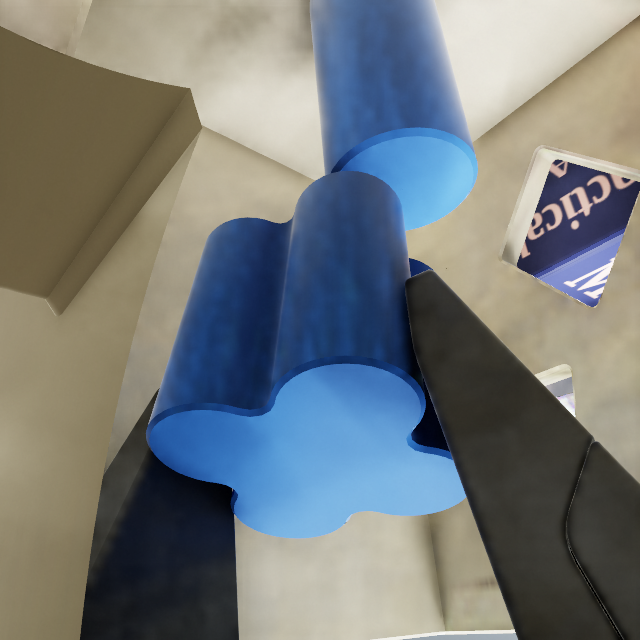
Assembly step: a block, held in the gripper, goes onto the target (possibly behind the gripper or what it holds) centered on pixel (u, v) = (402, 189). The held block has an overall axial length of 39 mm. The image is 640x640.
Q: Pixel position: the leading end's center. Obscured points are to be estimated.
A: [325, 276]

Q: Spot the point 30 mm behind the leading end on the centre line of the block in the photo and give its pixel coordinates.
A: [318, 410]

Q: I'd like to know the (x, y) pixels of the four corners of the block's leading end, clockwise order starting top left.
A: [183, 240], [375, 149], [456, 308], [290, 364]

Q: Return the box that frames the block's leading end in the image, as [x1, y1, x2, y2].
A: [183, 149, 456, 364]

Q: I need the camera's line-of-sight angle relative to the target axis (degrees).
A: 51°

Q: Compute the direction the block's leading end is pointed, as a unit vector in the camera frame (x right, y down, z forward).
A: [0.04, -0.70, 0.72]

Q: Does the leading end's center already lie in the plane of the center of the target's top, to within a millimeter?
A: No

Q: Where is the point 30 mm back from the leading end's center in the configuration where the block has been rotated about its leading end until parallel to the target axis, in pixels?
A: [339, 438]

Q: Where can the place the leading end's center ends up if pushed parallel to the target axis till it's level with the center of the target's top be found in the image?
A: [319, 203]

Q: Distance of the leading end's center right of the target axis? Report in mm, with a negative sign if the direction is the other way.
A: -16

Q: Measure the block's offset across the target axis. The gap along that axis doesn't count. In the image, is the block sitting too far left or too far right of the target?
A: Left

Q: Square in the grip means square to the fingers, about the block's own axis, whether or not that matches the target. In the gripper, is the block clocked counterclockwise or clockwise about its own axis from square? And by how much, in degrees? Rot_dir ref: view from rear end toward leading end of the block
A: Clockwise, 1°

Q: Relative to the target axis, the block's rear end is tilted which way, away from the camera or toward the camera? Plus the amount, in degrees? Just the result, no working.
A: Toward, 19°
